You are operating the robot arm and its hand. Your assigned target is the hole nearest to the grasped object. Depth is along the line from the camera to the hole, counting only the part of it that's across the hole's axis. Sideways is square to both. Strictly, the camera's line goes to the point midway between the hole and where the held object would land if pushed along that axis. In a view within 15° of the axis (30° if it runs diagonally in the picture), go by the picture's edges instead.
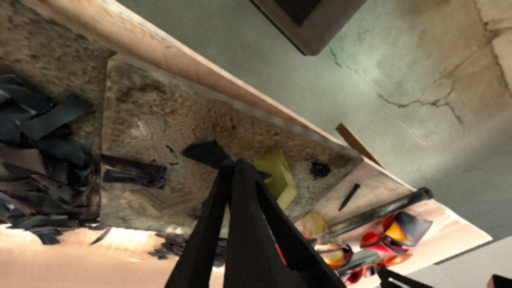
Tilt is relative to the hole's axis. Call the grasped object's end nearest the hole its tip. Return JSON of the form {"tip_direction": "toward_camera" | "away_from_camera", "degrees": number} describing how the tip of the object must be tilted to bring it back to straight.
{"tip_direction": "away_from_camera", "degrees": 17}
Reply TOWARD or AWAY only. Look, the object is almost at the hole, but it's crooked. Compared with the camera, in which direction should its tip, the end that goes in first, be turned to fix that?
AWAY
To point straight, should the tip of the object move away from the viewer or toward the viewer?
away
